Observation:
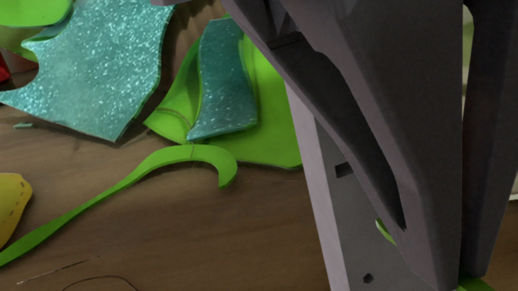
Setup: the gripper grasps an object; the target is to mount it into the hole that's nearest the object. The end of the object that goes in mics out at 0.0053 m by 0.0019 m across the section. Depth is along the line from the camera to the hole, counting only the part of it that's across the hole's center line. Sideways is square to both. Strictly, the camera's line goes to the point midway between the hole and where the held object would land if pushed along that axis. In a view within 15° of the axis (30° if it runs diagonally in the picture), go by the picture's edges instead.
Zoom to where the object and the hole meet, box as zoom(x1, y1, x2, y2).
zoom(310, 130, 410, 230)
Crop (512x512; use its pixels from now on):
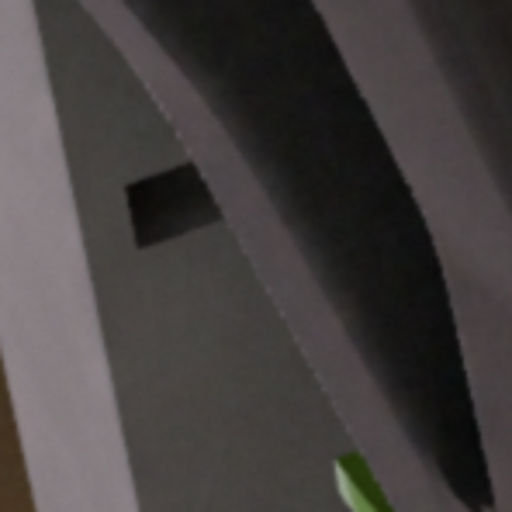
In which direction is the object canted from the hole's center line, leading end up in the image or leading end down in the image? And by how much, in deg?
7° down
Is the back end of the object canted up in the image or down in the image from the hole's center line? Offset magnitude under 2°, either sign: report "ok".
Up
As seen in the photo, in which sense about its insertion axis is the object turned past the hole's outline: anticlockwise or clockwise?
clockwise
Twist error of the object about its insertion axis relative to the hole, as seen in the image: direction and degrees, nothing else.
clockwise 4°
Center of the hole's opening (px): [192, 196]
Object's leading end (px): [353, 469]
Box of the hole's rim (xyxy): [124, 141, 259, 251]
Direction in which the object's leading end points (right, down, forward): [-0.36, -0.24, 0.90]
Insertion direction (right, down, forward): [-0.29, -0.36, 0.89]
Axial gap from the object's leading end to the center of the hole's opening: 22 mm
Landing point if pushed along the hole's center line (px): [173, 287]
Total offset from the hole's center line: 6 mm
